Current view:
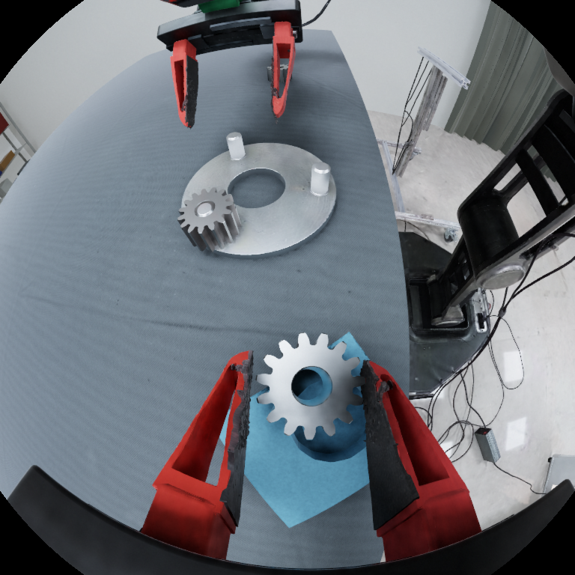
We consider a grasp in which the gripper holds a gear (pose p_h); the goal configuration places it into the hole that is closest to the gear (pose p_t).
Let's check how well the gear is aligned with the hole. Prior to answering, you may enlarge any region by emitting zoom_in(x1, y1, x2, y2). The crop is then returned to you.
zoom_in(230, 280, 490, 540)
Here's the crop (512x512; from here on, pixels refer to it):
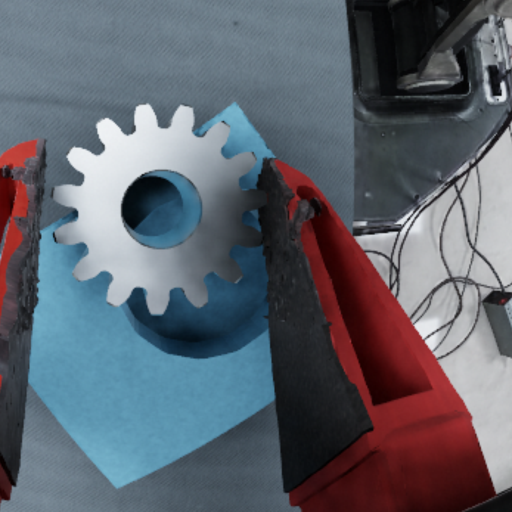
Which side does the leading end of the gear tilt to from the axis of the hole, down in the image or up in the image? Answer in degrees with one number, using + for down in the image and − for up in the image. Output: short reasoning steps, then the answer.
Leading end at [152, 206]
20 mm back along its center line: [159, 208]
If it were straight, that would be at [156, 207]
The difference has a component of 0.7 px down in the image
At about 4.86 px/mm, that's 0.7 / 4.86 = 0.1 mm
Its tail end leans asin(0.1 / 20) = 0° that way
Answer: 0
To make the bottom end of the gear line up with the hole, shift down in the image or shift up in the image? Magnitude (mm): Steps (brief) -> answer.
Leading end at [152, 206], hole at [206, 277]
Gap along the axis ≈ 3.2 mm
Pushed straight in, it lands at [151, 205]
Its miss has a component of 74.1 px up in the image
Scale that way ≈ 3.89 px/mm
Offset = 74.1 / 3.89 = 19.0 mm
Answer: 19.0 mm down
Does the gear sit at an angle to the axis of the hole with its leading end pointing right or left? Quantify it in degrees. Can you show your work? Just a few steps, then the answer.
Leading end at [152, 206]
20 mm back along its center line: [159, 208]
If it were straight, that would be at [156, 207]
The difference has a component of 2.6 px right
At about 4.98 px/mm, that's 2.6 / 4.98 = 0.5 mm
Its tail end leans asin(0.5 / 20) = 1° that way, so its leading end points left
Answer: 1° left
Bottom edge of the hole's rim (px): [205, 358]
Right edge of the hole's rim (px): [291, 269]
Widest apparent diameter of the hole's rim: 176 px
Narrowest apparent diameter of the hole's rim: 163 px
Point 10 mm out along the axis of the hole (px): [212, 284]
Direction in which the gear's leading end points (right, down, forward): [0.01, 0.37, 0.93]
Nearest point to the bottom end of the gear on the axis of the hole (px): [208, 279]
